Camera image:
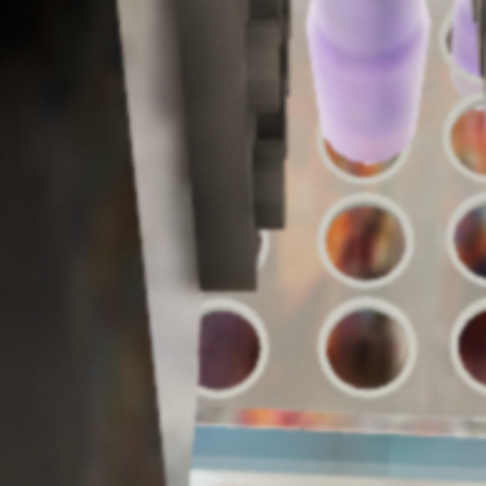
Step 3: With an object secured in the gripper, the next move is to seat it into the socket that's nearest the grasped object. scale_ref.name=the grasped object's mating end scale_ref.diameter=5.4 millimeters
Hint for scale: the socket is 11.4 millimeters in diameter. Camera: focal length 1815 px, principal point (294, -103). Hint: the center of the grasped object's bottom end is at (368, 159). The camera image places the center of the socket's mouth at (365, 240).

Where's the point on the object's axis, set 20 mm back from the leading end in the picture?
(368, 104)
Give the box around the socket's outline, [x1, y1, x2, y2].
[324, 200, 406, 280]
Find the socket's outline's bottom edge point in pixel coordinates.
(366, 280)
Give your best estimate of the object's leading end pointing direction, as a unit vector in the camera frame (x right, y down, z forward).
[0.04, 0.42, 0.91]
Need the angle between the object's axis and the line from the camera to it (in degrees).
16
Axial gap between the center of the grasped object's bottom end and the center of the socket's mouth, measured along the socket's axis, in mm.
Unclear when looking along the axis: probably 35 to 62 mm. A look from the side would help.
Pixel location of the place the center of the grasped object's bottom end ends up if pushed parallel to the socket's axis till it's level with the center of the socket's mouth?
(369, 268)
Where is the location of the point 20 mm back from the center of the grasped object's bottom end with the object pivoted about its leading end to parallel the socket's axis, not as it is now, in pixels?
(368, 104)
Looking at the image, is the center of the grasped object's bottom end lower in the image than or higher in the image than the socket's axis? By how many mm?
4.0 mm lower
